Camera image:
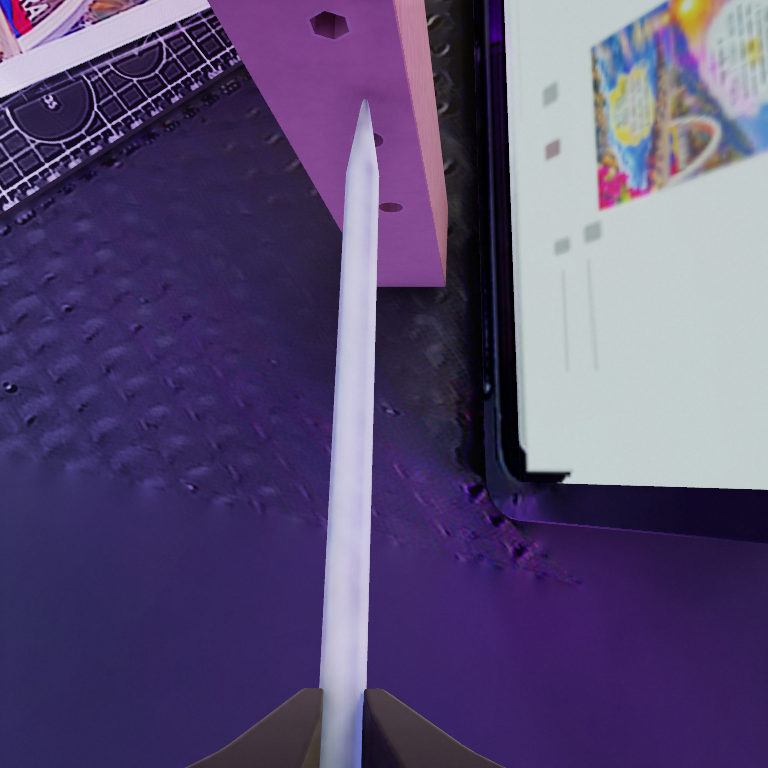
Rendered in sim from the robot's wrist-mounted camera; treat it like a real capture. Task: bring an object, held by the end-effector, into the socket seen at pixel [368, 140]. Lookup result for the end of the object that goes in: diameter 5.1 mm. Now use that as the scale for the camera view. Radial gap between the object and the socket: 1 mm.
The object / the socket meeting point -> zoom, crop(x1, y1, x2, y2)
crop(220, 0, 540, 320)
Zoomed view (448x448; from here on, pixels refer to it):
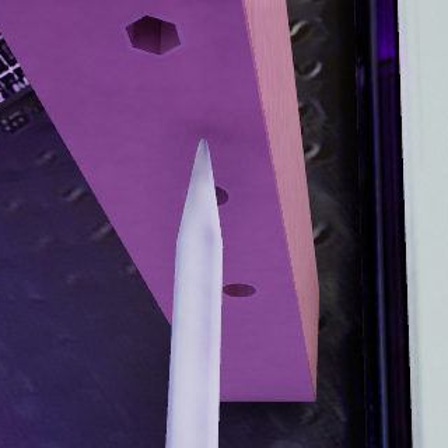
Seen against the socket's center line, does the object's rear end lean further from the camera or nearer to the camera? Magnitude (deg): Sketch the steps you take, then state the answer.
If it were straight, the object would be seen about 59° from end-on
It's seen about 44° from end-on
Its rear end leans 59 - 44 = 15° nearer to the camera, so its leading end points further from the camera
=> Nearer, 15°
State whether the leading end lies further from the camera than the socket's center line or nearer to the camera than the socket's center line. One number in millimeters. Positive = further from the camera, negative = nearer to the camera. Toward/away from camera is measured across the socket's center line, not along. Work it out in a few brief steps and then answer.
Leading end at [203, 140], socket at [207, 196]
Gap along the axis ≈ 1.8 mm
Pushed straight in, it lands at [204, 128]
Its miss has a component of 66.7 px nearer to the camera
Scale that way ≈ 3.55 px/mm
Offset = 66.7 / 3.55 = 18.8 mm
=> -18.8
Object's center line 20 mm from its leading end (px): [199, 254]
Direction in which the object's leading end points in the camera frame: [0.02, -0.93, 0.38]
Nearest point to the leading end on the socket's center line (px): [206, 206]
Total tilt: 15°
